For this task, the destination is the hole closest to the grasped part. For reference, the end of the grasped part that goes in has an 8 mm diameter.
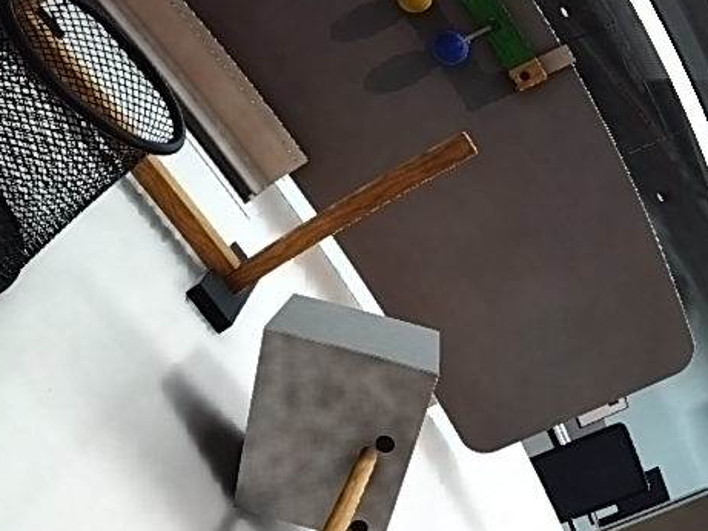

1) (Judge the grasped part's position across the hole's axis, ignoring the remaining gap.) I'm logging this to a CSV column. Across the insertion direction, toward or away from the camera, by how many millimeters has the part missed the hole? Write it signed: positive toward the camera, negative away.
-5.4

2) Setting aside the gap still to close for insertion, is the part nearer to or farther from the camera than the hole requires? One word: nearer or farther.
farther

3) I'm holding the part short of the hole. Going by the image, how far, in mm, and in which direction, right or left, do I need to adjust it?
6.0 mm, right

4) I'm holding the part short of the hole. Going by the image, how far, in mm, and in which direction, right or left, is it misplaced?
6.0 mm, left

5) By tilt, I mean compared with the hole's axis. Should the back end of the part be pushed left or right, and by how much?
Right, 5°

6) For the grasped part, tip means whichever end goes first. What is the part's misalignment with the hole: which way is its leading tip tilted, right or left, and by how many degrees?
Right, 5 degrees

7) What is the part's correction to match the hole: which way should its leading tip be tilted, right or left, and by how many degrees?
Left, 5 degrees
